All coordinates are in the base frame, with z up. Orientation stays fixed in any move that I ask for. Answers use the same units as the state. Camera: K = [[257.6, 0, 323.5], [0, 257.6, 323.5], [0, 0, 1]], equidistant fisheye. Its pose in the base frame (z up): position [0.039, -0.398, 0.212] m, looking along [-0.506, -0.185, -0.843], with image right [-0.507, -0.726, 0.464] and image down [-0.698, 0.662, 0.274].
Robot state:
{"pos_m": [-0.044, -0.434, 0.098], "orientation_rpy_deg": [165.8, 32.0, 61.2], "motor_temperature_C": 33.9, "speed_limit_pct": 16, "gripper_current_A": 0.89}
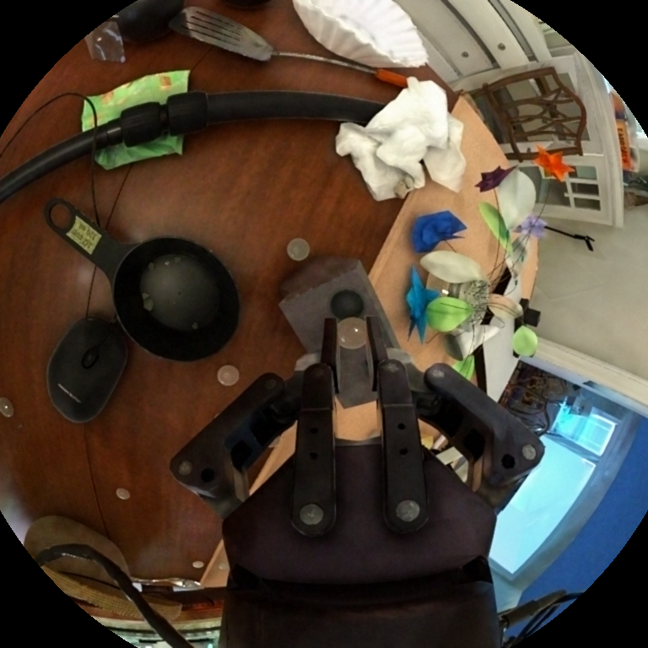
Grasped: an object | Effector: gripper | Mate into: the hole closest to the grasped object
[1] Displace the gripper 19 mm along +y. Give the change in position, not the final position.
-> [0.000, 0.019, 0.000]

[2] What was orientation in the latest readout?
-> [165.8, 32.0, 61.2]
